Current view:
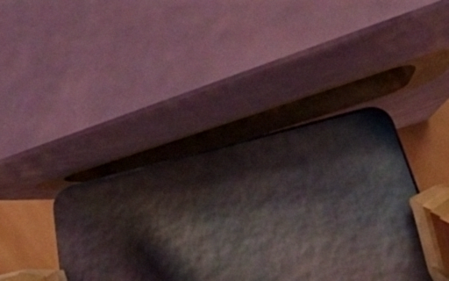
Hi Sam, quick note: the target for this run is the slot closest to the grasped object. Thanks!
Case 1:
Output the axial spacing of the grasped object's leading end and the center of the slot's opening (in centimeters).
0.3 cm
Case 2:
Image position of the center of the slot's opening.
[230, 134]
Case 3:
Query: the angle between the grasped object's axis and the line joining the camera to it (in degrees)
75°
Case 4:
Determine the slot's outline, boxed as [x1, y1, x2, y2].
[53, 59, 420, 183]
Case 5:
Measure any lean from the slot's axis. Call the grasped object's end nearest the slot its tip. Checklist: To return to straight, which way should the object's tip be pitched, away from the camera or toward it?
The tip should be pitched 4° toward the camera.
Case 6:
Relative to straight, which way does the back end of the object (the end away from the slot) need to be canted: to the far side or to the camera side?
Far side
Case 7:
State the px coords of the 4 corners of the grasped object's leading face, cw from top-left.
[51, 187], [382, 99], [369, 119], [81, 195]
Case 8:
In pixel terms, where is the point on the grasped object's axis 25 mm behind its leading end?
[241, 257]
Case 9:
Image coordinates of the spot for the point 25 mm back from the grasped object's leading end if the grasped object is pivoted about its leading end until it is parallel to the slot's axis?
[243, 256]
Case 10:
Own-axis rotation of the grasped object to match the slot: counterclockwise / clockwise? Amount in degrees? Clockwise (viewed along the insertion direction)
counterclockwise, 11°
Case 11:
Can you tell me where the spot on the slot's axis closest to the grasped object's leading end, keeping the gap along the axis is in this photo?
[233, 147]
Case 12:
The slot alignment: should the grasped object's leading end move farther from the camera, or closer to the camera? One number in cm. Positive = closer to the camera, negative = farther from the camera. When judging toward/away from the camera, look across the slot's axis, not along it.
0.0
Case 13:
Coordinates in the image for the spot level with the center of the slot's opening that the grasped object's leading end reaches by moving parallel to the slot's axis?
[213, 139]
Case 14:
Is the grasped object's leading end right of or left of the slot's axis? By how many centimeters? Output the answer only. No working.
left, 0.4 cm
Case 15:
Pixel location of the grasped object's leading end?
[217, 152]
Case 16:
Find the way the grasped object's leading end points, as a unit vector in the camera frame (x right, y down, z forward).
[-0.23, -0.93, 0.28]
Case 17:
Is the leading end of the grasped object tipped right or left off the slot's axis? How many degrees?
right, 1°
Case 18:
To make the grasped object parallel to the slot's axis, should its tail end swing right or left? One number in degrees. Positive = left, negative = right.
-1
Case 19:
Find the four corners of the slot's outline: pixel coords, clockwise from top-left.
[53, 180], [420, 59], [405, 89], [107, 183]
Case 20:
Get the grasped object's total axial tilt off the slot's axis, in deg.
5°
